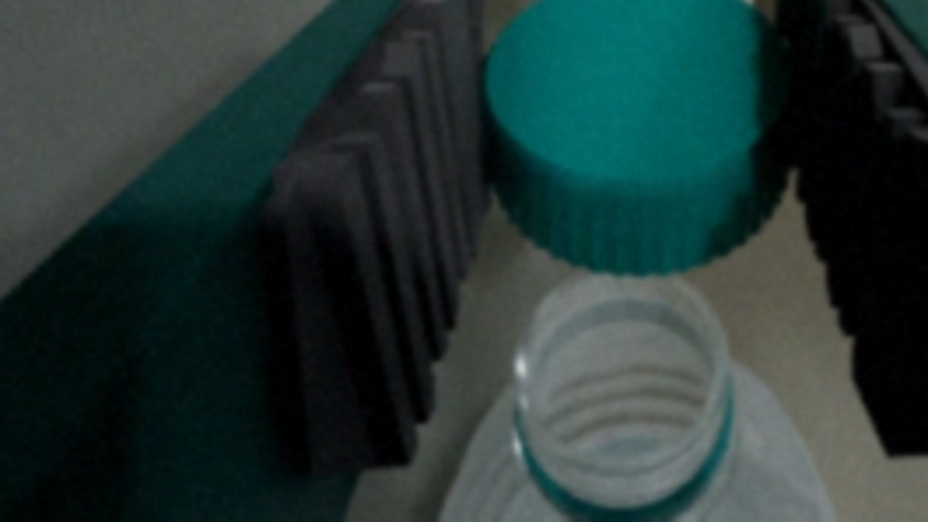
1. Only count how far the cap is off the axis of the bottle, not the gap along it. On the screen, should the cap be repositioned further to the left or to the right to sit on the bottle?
It should be repositioned further to the left.

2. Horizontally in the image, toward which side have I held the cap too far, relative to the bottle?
The right.

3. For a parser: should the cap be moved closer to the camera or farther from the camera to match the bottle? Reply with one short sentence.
It should be moved closer to the camera.

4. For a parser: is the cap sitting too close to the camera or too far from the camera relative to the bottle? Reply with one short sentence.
It is too far from the camera.
